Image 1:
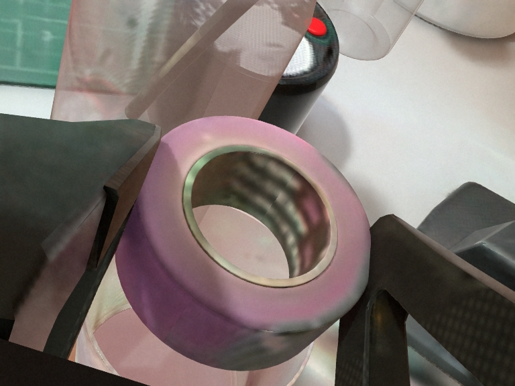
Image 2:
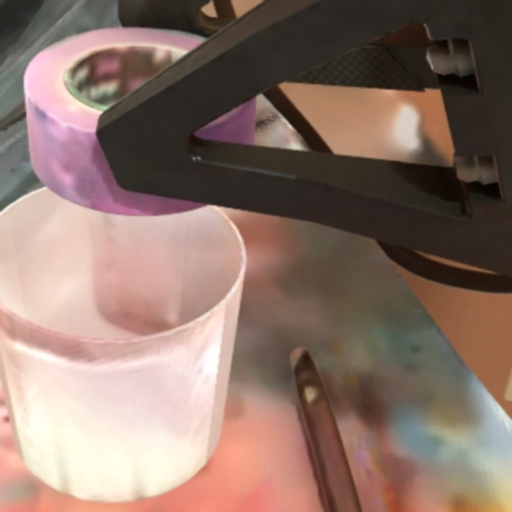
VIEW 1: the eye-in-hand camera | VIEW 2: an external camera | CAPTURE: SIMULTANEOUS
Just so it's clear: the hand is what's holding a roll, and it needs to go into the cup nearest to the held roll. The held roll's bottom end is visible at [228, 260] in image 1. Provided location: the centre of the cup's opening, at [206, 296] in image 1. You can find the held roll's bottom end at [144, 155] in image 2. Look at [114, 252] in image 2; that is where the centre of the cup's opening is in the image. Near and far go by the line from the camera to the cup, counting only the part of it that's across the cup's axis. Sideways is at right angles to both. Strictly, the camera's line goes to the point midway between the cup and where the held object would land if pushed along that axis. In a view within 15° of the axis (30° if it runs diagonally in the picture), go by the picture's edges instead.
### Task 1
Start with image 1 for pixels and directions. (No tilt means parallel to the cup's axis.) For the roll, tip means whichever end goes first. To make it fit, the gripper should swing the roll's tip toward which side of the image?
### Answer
Right
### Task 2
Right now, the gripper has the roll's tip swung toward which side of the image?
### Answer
Left
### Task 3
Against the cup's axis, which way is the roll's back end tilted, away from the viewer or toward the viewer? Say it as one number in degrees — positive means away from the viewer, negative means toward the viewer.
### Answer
1.8
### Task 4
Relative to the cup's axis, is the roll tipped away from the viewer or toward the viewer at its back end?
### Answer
Away
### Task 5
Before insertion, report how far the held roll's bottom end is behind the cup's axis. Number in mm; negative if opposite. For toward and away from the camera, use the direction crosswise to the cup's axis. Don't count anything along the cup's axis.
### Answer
-7
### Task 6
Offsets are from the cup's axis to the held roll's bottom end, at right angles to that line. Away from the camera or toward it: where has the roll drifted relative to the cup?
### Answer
Toward it
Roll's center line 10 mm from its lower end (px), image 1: [247, 233]
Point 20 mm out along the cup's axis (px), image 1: [232, 252]
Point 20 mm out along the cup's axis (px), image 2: [112, 174]
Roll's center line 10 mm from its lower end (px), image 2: [143, 110]
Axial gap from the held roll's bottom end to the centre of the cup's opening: 26 mm
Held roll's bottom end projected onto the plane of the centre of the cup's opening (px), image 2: [144, 259]
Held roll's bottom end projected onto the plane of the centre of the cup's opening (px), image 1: [192, 318]
